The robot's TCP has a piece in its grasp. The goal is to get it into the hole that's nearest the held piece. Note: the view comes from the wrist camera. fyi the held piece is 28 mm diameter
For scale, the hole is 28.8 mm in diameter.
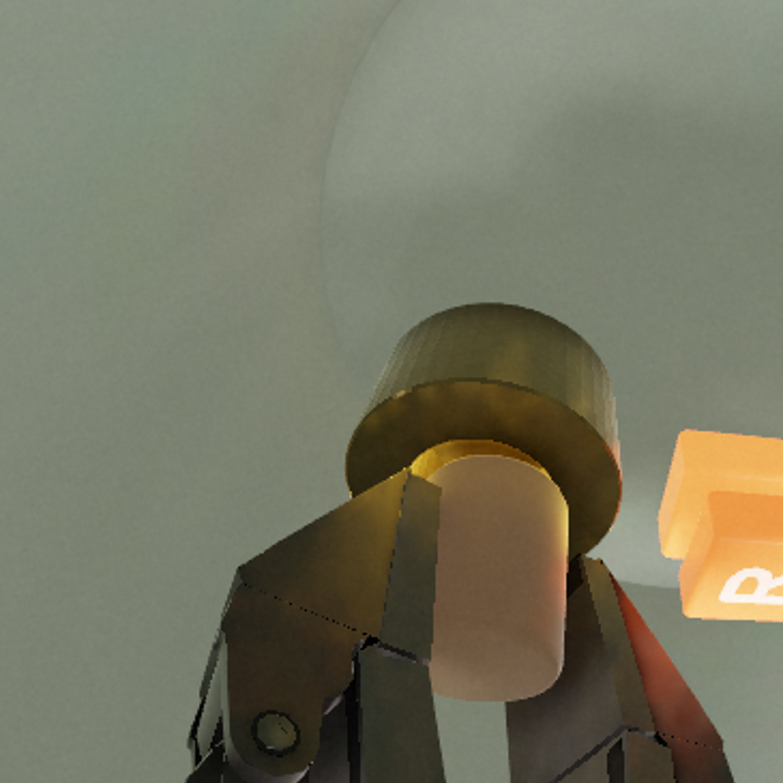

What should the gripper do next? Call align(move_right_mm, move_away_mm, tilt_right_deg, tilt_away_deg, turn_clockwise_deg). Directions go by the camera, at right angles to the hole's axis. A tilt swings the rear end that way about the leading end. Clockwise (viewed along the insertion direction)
align(-2.7, 0.1, 0, -1, 0)

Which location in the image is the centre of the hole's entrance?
[480, 497]

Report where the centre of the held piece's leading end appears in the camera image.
[493, 505]

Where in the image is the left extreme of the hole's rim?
[405, 485]

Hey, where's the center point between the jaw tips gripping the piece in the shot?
[474, 577]

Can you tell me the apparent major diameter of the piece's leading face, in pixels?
147 px

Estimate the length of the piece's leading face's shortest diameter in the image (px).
99 px

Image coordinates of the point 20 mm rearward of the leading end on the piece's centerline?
[480, 594]

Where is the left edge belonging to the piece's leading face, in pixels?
[420, 494]

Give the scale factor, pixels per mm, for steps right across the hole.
5.3

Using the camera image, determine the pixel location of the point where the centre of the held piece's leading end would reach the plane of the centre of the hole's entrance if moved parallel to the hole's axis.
[494, 499]

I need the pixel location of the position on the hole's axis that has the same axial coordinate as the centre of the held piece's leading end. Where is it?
[479, 503]
